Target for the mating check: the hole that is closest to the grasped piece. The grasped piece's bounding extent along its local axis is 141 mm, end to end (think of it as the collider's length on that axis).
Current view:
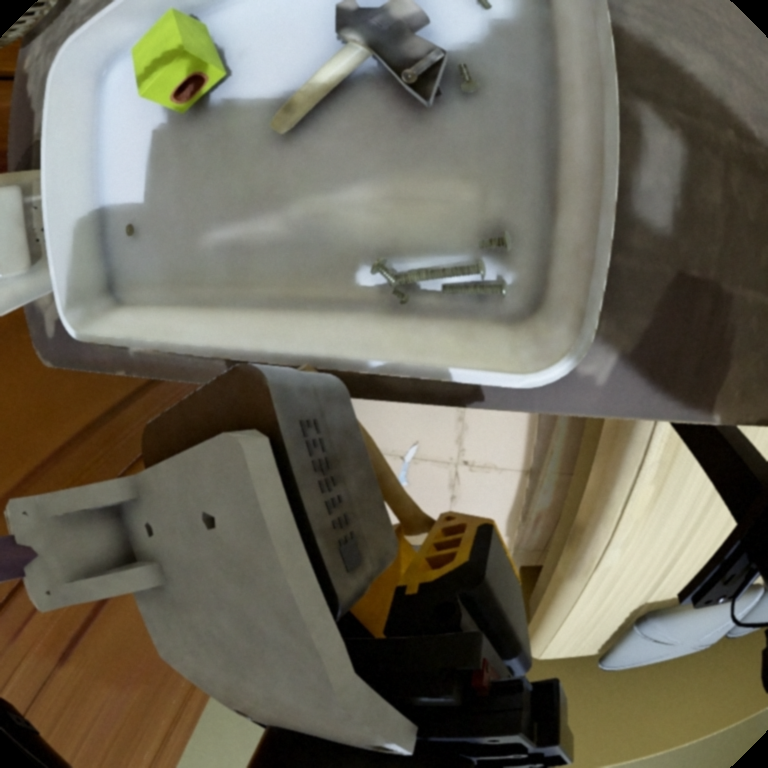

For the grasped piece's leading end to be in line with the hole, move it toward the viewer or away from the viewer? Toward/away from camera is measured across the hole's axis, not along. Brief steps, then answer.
Leading end at (300, 368), hole at (188, 88)
Gap along the axis ≈ 124.5 mm
Pushed straight in, it lands at (190, 93)
Its miss has a component of 5.9 px away from the viewer
Scale that way ≈ 1.62 px/mm
Offset = 5.9 / 1.62 = 3.6 mm
Final answer: Toward
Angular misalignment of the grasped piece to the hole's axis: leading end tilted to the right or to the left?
Left
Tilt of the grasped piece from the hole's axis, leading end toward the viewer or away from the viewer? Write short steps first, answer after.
If it were straight, the grasped piece would be seen about 89° from end-on
It's seen about 103° from end-on
Its rear end leans 103 - 89 = 14° away from the viewer, so its leading end points toward the viewer
Final answer: Toward
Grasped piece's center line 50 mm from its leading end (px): (380, 476)
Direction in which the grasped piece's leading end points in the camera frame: [-0.49, -0.78, -0.39]
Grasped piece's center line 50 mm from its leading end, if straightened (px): (368, 503)
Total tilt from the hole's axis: 18°
